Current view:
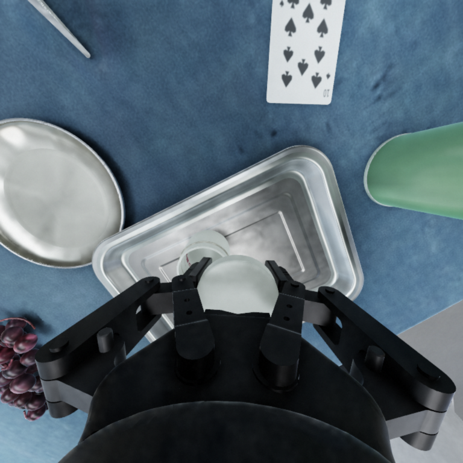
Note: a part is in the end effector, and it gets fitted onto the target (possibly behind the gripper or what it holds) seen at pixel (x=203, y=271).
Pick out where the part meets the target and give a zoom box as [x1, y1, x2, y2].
[150, 170, 370, 390]
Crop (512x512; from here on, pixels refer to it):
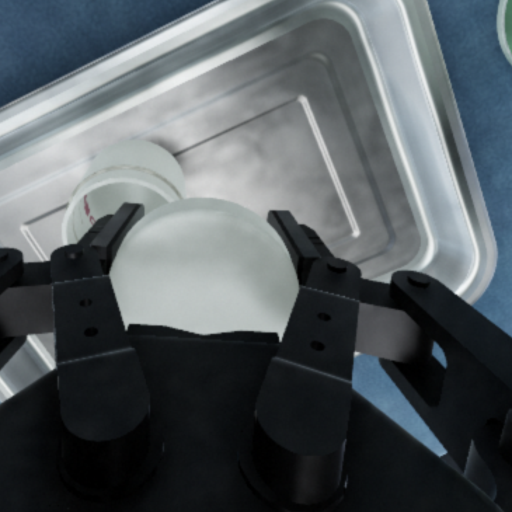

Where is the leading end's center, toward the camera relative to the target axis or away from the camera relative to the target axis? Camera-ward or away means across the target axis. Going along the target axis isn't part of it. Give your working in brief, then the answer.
Leading end at [202, 281], target at [124, 235]
Gap along the axis ≈ 29.8 mm
Pushed straight on, it lands at [197, 231]
Its miss has a component of 8.6 px toward the camera
Scale that way ≈ 2.45 px/mm
Offset = 8.6 / 2.45 = 3.5 mm
Final answer: toward

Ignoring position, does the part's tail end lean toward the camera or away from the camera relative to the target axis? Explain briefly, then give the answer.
Leading end at [202, 281]
10 mm back along its center line: [202, 301]
If it were straight, that would be at [205, 303]
The difference has a component of 1.9 px toward the camera
At about 3.09 px/mm, that's 1.9 / 3.09 = 0.6 mm
Its tail end leans asin(0.6 / 10) = 3° that way, so its leading end points away from the camera
Final answer: toward

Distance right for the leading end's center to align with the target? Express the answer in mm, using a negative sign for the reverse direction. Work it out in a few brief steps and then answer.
Leading end at [202, 281], target at [124, 235]
Gap along the axis ≈ 29.8 mm
Pushed straight on, it lands at [197, 231]
Its miss has a component of 72.8 px right
Scale that way ≈ 2.76 px/mm
Offset = 72.8 / 2.76 = 26.4 mm
Final answer: -26.4
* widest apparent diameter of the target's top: 126 px
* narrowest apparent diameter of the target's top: 111 px
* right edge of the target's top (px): [187, 239]
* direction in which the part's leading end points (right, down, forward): [0.05, -0.23, 0.97]
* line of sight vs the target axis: 30°
